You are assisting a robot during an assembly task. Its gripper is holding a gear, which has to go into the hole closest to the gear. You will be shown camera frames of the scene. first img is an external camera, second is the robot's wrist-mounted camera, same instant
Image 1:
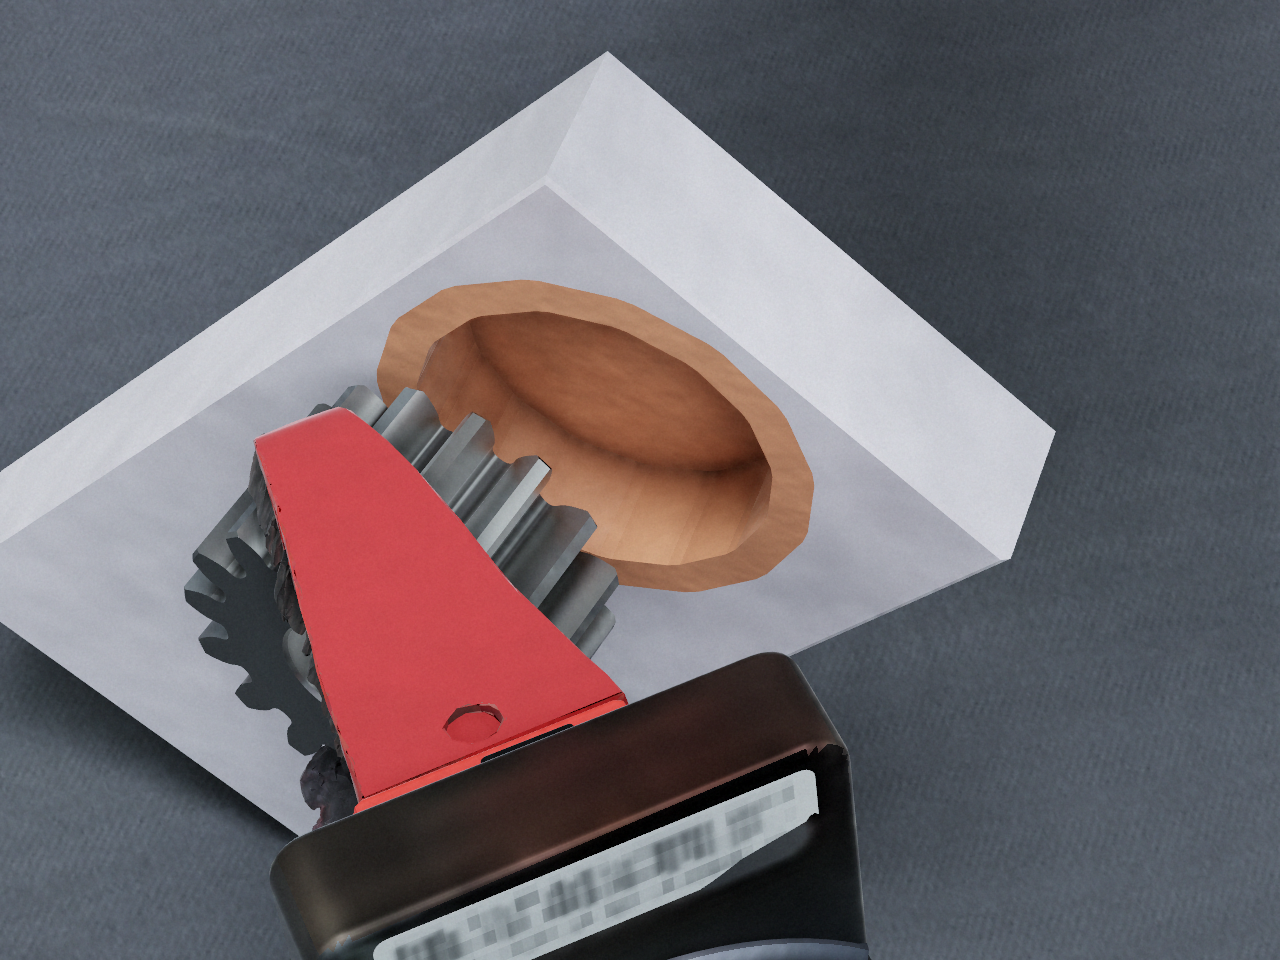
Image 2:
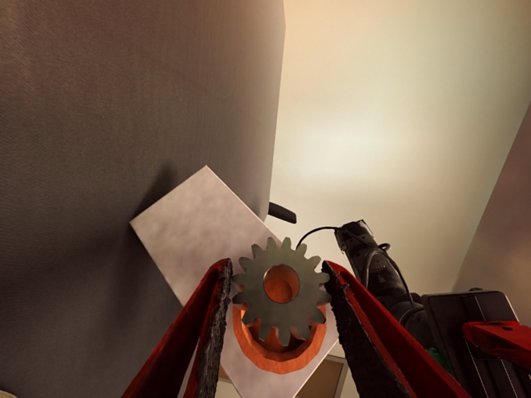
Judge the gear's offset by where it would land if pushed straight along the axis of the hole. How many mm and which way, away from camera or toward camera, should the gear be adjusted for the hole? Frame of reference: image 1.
4.5 mm toward the camera.
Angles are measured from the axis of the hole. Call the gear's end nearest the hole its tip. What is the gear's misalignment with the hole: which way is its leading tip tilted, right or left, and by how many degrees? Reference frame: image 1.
Right, 10.5 degrees
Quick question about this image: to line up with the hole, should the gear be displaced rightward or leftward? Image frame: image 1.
It should be displaced rightward.
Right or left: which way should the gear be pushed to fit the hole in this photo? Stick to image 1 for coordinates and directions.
It should be pushed to the right.
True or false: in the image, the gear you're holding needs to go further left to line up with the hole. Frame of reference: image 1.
False
